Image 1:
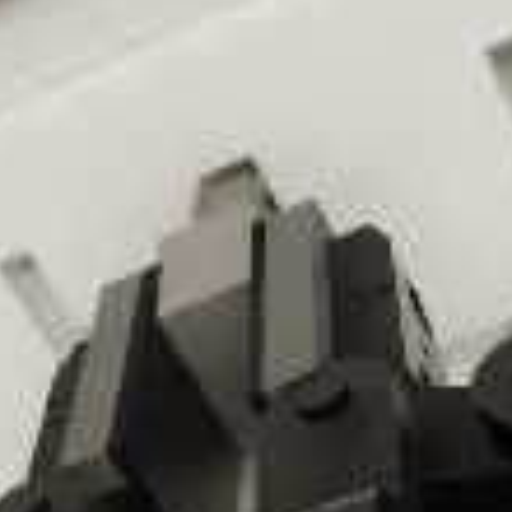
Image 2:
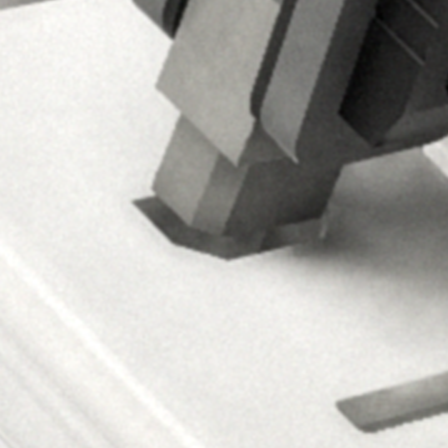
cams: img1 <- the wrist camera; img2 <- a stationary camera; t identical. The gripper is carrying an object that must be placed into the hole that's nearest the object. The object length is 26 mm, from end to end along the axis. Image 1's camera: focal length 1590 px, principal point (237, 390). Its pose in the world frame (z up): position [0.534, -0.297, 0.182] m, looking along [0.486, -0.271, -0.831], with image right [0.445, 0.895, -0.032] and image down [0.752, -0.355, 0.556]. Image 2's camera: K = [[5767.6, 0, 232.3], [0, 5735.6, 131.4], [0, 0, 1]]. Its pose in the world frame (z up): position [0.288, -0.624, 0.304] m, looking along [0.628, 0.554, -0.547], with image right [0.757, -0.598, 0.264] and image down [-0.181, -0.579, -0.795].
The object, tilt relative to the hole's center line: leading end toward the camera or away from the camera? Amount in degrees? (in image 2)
toward, 3°
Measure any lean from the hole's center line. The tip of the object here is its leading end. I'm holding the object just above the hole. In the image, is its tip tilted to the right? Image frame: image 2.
No
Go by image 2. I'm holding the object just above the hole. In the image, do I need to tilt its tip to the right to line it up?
Yes
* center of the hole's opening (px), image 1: (248, 236)
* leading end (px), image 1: (249, 239)
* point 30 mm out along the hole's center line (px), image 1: (240, 374)
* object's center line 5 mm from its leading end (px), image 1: (250, 263)
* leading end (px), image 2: (244, 201)
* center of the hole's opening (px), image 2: (243, 213)
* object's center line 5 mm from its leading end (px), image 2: (262, 157)
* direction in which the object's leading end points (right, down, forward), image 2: [-0.33, 0.80, 0.50]
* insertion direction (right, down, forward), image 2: [-0.26, 0.79, 0.55]
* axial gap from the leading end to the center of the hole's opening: 1.2 mm
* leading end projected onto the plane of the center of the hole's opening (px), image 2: (240, 211)
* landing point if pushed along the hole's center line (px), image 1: (250, 235)
